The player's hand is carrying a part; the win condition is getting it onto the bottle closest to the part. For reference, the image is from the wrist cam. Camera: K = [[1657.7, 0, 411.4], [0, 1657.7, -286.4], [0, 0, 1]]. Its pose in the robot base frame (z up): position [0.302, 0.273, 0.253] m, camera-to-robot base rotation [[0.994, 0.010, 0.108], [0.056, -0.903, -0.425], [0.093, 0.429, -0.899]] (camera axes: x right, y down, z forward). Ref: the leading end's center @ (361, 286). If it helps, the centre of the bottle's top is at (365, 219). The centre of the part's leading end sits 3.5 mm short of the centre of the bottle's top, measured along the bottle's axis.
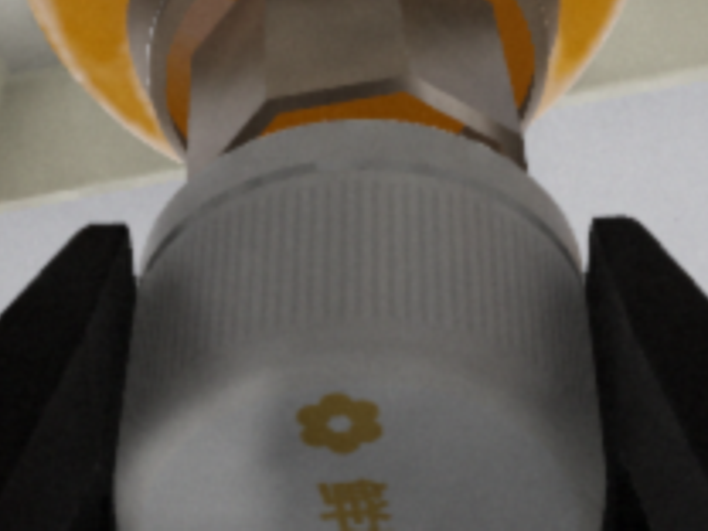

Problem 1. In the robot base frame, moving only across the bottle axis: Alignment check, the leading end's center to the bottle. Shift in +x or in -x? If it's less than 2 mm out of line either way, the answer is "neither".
neither

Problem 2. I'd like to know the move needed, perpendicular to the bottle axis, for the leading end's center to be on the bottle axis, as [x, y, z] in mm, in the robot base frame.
[0.4, 2.9, 0.0]

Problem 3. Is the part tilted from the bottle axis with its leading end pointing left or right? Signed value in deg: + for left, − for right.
-4

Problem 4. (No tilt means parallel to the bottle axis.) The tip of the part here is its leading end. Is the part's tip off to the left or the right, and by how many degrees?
The right, 4°

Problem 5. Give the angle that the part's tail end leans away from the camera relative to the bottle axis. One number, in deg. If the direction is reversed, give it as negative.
+2

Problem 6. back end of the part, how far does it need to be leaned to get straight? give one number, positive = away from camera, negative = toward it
-2°

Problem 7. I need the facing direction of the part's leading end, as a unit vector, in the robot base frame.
[0.07, 0.04, -1.00]

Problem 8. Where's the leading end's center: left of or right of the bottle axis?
left

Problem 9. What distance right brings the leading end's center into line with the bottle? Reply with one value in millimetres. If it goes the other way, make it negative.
+0.7

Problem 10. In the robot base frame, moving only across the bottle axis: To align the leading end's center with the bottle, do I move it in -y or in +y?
+y

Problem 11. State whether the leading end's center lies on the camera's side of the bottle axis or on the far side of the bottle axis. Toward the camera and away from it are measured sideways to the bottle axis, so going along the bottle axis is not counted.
far side

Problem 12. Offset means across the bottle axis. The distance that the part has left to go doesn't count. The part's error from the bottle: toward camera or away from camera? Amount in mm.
Away from camera, 2.8 mm.
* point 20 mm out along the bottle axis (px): (387, 450)
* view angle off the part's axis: 47°
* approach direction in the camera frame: [-0.09, -0.43, 0.90]
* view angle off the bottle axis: 43°
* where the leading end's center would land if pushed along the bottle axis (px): (358, 250)
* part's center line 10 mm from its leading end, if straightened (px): (371, 400)
